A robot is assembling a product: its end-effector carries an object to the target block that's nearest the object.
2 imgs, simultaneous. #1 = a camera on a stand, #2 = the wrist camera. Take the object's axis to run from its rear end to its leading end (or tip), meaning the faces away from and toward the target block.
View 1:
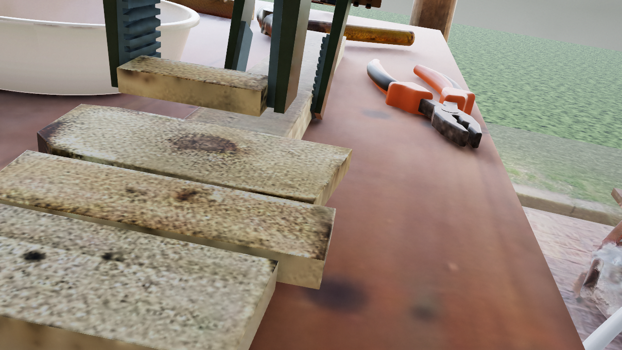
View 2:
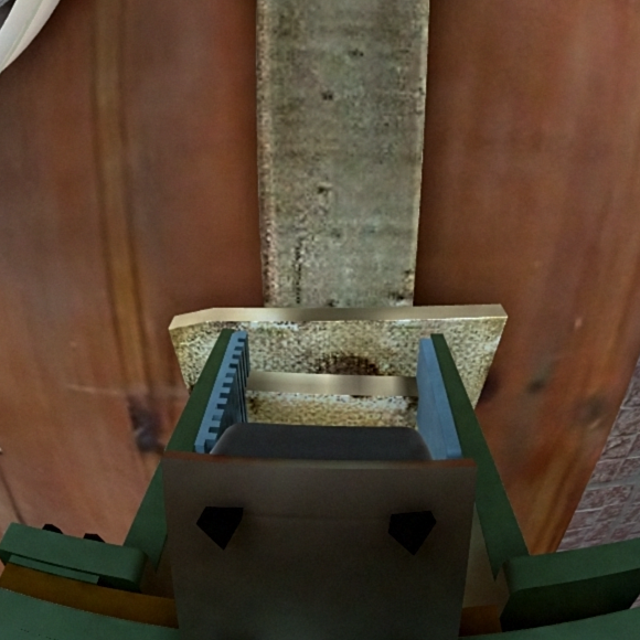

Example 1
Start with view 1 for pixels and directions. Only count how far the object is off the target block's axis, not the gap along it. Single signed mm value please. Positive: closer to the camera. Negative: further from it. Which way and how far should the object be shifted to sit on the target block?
8.4

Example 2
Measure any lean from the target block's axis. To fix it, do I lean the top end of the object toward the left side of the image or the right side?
Right side

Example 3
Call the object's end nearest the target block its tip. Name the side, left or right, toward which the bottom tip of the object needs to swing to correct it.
left

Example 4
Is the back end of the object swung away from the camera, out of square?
No

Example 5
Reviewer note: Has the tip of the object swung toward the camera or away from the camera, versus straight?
The tip has swung 4.6° away from the camera.

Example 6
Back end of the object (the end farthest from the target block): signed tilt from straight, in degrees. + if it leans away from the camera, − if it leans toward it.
-4.6°
